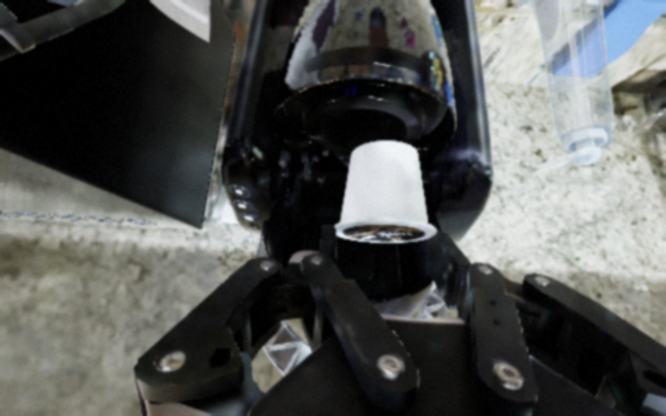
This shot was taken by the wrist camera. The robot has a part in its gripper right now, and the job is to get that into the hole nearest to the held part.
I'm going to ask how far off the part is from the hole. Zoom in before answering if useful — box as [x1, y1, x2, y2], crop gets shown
[260, 90, 470, 300]
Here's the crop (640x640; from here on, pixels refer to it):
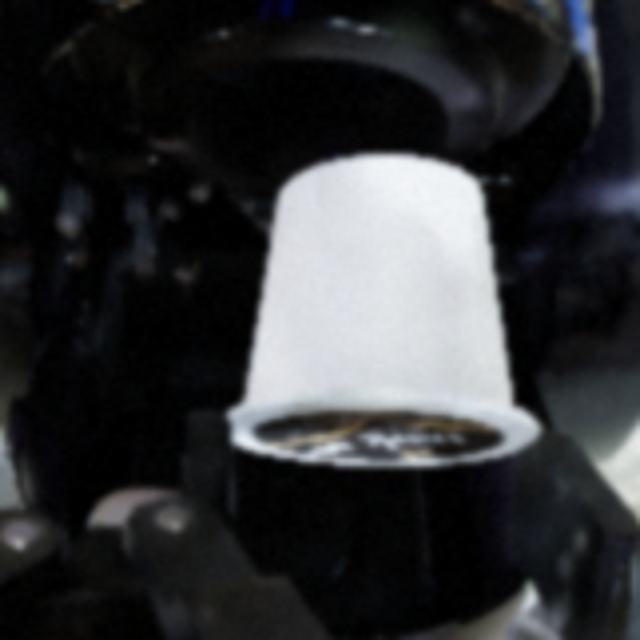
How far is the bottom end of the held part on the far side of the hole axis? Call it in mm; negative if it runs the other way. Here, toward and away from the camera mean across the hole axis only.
8.2
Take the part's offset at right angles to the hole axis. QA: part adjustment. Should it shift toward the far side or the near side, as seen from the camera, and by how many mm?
Near side, 8.2 mm
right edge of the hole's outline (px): (448, 131)
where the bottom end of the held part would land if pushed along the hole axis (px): (380, 152)
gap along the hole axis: 9.9 mm
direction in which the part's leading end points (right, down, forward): [0.05, -0.96, 0.27]
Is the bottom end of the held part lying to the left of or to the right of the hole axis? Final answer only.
right
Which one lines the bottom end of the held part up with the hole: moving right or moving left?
left
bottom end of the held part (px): (378, 202)
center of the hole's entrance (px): (311, 130)
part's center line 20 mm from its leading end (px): (377, 308)
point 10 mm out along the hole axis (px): (308, 182)
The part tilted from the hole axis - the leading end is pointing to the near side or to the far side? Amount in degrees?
1.6 degrees to the far side
